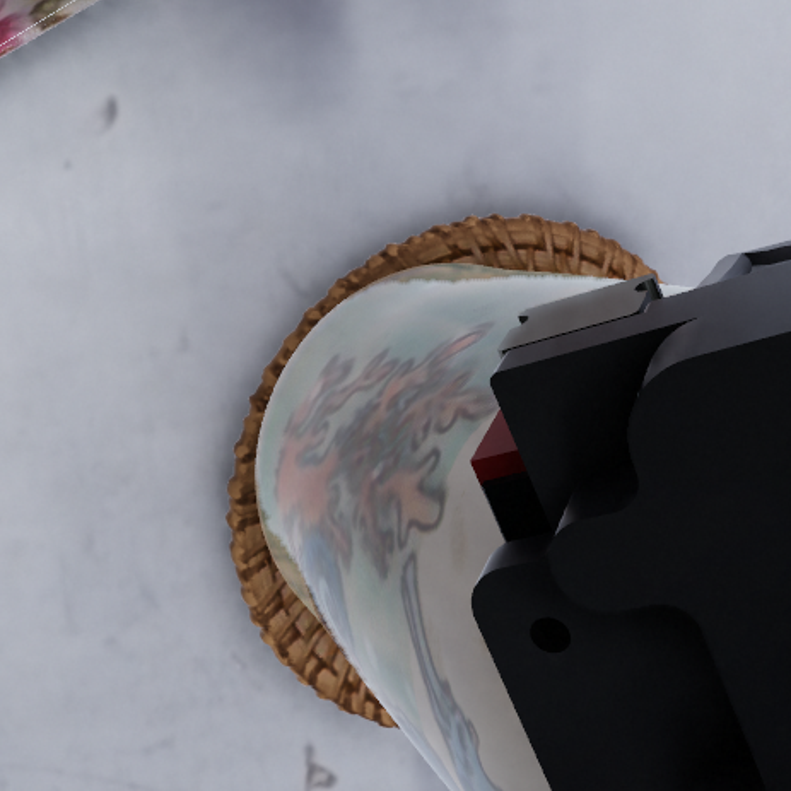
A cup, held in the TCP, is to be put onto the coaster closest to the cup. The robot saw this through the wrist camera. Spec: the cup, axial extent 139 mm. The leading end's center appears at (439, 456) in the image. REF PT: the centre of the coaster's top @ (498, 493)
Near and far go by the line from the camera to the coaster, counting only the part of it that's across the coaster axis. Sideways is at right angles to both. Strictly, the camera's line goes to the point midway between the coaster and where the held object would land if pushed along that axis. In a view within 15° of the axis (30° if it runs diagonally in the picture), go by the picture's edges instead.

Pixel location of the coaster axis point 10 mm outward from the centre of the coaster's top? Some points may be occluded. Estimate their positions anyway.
(520, 510)
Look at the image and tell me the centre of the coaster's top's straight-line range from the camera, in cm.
29.8 cm
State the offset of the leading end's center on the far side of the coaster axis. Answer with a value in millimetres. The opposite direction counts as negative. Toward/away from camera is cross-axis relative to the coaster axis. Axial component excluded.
-17.4
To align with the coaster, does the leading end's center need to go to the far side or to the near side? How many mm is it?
17.4 mm to the far side
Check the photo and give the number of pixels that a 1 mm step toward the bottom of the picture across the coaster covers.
5.0
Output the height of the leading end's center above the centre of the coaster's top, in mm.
3.0
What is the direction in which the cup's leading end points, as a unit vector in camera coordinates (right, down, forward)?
[-0.39, -0.10, 0.91]
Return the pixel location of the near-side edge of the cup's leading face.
(295, 346)
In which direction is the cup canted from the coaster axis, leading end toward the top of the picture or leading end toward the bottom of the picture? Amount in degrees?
4° down
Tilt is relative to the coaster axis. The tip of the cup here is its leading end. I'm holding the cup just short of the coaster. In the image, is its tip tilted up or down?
Down
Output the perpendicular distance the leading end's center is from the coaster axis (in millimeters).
17.5
